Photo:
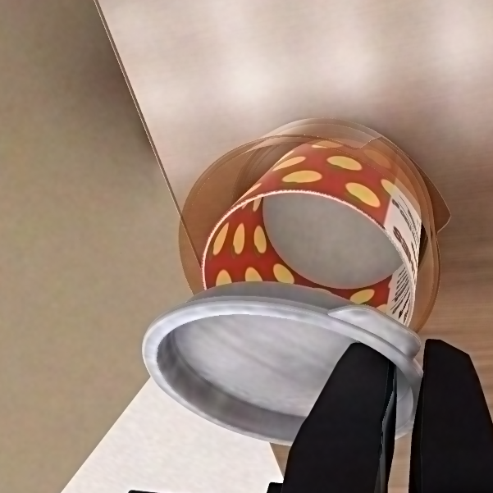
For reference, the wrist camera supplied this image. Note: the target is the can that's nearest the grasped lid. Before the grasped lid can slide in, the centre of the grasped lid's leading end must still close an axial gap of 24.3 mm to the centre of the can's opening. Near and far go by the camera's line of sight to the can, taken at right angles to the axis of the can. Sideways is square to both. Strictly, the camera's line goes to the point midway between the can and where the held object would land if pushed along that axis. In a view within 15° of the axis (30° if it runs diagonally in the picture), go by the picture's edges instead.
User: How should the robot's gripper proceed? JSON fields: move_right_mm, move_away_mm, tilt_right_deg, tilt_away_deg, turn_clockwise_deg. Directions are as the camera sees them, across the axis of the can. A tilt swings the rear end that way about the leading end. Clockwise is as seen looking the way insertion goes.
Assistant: {"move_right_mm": -4.4, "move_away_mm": -2.5, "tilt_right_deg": -8, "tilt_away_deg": -17, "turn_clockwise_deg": 0}

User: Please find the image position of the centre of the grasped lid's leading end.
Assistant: (295, 359)

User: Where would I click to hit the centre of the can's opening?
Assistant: (306, 293)

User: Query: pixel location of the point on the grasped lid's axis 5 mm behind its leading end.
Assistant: (291, 377)

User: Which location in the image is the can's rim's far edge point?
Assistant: (275, 365)

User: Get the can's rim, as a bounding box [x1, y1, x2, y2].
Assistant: [204, 193, 410, 373]

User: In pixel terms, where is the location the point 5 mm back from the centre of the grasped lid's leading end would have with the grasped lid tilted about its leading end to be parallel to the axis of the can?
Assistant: (290, 372)

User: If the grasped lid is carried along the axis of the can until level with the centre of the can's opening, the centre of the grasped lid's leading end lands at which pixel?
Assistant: (317, 305)
